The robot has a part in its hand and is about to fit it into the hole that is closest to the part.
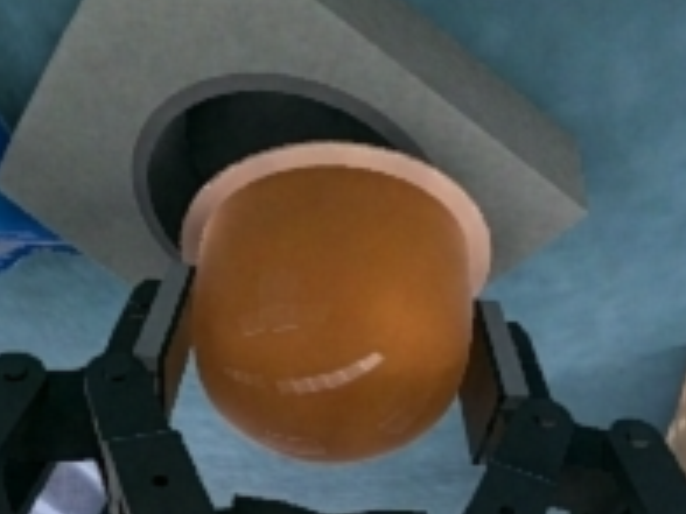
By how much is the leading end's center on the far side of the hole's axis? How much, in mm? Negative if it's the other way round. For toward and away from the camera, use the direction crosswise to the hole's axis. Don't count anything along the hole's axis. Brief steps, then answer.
Leading end at (335, 262), hole at (283, 216)
Gap along the axis ≈ 18.6 mm
Pushed straight in, it lands at (347, 216)
Its miss has a component of 19.8 px to the near side
Scale that way ≈ 2.5 px/mm
Offset = 19.8 / 2.5 = 7.9 mm
Answer: -7.9
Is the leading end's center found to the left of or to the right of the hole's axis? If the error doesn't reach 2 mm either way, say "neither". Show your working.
Leading end at (335, 262), hole at (283, 216)
Gap along the axis ≈ 18.6 mm
Pushed straight in, it lands at (347, 216)
Its miss has a component of 60.7 px right
Scale that way ≈ 3.51 px/mm
Offset = 60.7 / 3.51 = 17.3 mm
Answer: Right
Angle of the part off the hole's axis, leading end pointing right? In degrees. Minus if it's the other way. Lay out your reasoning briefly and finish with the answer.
Leading end at (335, 262)
50 mm back along its center line: (325, 430)
If it were straight, that would be at (290, 424)
The difference has a component of 35.4 px right
At about 4.73 px/mm, that's 35.4 / 4.73 = 7.5 mm
Its tail end leans asin(7.5 / 50) = 9° that way, so its leading end points left
Answer: -9
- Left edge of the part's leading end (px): (182, 229)
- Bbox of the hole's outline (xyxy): [147, 90, 431, 312]
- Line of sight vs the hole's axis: 45 degrees
